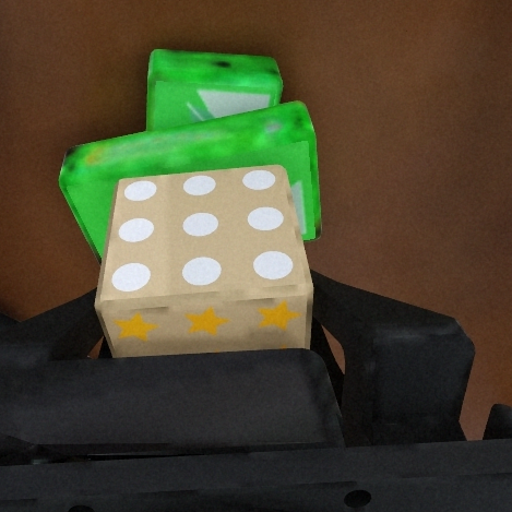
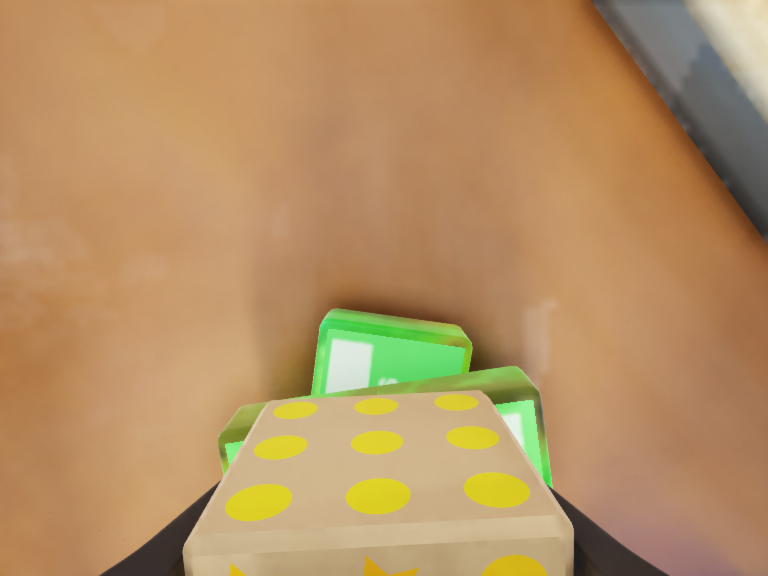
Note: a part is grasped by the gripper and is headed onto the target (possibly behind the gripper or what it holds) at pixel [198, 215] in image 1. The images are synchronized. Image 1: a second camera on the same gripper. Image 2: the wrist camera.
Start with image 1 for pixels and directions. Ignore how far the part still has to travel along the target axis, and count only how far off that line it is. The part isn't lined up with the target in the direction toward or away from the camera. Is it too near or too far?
Too far
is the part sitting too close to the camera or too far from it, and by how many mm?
too far from the camera, 3 mm
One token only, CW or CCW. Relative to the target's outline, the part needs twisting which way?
CCW
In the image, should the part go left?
Yes
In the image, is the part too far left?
No
